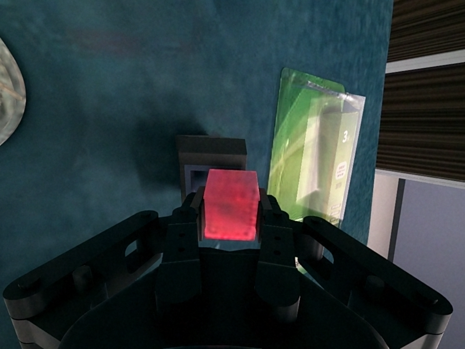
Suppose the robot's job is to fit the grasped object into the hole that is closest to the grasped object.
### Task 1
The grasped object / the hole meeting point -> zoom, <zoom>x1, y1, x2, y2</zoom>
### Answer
<zoom>160, 100, 300, 240</zoom>
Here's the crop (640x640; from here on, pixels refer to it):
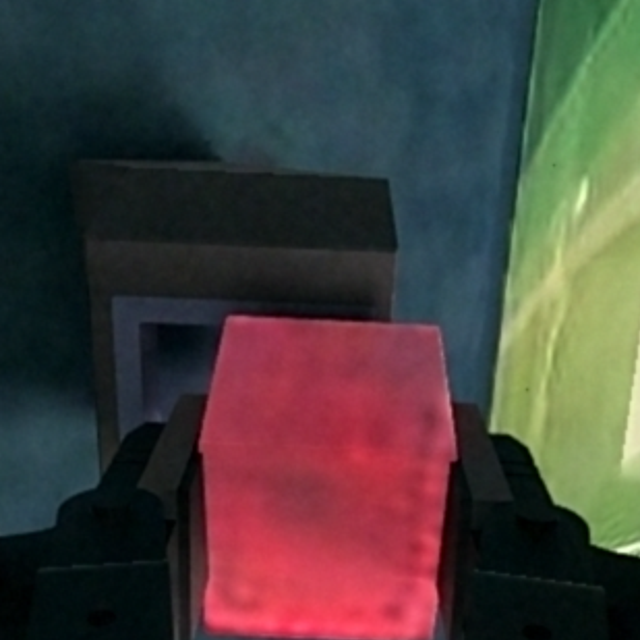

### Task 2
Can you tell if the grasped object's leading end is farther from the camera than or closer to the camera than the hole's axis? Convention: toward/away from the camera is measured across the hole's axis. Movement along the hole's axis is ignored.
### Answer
Closer

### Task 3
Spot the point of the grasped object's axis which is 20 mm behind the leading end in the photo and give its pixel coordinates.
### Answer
[325, 487]

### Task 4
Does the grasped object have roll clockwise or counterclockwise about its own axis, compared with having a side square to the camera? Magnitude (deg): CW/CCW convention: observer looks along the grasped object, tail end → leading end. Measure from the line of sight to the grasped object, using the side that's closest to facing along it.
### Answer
1° clockwise

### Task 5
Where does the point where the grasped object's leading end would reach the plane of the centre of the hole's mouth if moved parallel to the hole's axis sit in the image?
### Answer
[328, 396]

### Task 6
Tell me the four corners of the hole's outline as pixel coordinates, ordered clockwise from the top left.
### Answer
[138, 321], [349, 330], [339, 513], [147, 505]

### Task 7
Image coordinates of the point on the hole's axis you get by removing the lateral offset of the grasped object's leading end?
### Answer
[240, 437]

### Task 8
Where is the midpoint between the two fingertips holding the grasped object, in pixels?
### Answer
[326, 470]

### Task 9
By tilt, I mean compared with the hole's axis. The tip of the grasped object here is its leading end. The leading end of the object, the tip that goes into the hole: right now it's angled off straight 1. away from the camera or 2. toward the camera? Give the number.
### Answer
2

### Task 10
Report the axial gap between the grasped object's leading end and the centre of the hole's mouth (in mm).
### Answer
5

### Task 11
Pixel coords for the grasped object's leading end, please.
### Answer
[328, 411]
